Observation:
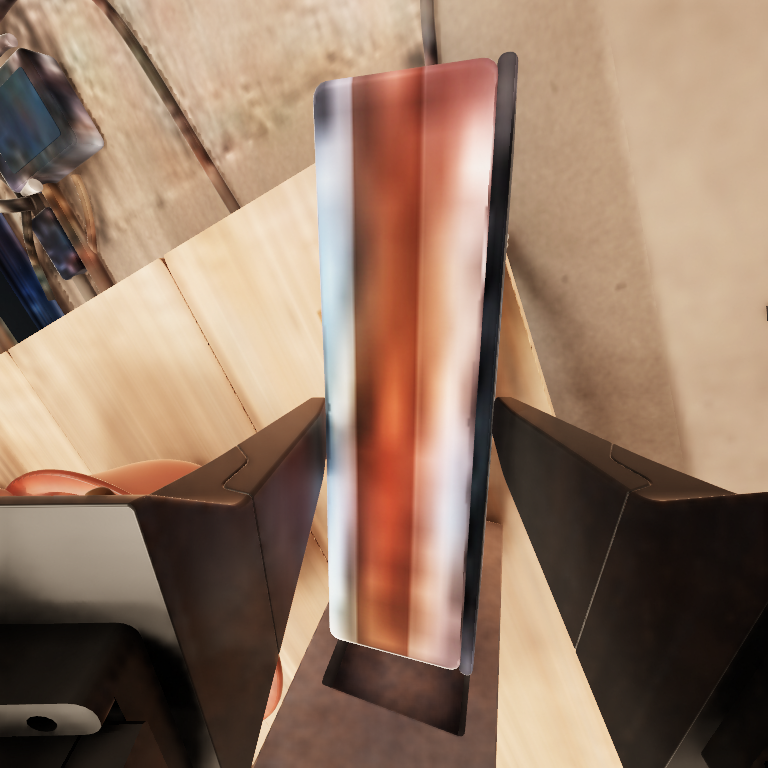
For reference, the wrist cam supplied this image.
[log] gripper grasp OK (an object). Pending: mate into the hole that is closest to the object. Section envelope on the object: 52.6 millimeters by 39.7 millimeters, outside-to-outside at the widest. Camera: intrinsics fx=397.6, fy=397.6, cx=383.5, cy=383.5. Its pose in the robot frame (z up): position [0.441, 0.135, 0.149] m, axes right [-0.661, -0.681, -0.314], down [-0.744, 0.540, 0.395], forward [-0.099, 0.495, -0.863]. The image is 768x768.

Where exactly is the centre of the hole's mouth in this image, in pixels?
(411, 620)
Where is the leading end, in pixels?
(418, 589)
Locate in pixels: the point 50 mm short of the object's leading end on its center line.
(422, 448)
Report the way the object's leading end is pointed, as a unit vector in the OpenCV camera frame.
[-0.01, 0.97, 0.24]
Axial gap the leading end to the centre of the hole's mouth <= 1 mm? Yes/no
no
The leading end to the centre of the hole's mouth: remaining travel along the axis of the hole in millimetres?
15.9 mm
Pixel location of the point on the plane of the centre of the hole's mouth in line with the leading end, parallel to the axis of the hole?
(413, 620)
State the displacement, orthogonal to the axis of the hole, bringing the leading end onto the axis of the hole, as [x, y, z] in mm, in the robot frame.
[0.6, 0.5, 0.3]
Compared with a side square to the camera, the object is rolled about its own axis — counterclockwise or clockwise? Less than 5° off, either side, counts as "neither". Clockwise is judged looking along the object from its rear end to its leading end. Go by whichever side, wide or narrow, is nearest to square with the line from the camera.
clockwise
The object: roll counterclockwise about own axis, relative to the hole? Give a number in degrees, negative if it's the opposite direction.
-0.9
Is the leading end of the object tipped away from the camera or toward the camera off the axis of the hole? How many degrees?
toward, 11.1°
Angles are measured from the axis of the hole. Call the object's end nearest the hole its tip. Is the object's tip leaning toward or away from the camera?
It's leaning toward the camera.
